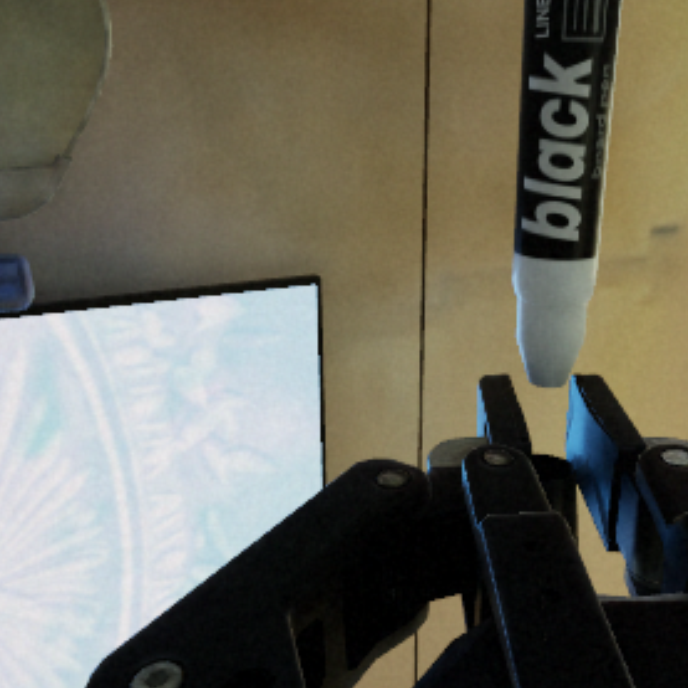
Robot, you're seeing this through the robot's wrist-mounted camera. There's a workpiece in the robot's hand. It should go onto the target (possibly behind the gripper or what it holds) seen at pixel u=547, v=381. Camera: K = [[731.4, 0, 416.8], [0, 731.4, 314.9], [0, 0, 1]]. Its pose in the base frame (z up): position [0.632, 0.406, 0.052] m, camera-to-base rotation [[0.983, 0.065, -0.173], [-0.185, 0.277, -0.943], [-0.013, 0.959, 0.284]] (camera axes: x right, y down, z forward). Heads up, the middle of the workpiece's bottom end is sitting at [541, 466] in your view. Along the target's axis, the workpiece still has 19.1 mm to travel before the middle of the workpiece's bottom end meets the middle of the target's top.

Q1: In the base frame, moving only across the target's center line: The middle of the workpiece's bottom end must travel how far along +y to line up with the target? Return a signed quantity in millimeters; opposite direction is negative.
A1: -2.5

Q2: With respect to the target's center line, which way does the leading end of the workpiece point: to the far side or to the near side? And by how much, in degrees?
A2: far side, 5°

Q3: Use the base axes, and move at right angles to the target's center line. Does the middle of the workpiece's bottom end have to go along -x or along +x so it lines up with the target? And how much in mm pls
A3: 0.0 mm

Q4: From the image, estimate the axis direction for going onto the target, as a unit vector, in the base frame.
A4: [0.00, 0.00, -1.00]

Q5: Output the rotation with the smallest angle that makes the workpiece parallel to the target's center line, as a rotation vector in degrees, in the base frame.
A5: [5, -1, 0]

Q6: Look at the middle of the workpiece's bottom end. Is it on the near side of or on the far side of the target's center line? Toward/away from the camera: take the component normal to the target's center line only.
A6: near side

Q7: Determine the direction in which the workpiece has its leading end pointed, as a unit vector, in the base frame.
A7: [-0.01, -0.09, -1.00]
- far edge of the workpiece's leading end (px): [542, 453]
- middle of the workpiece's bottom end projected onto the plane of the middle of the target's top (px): [546, 385]
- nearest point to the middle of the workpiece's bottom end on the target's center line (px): [541, 460]
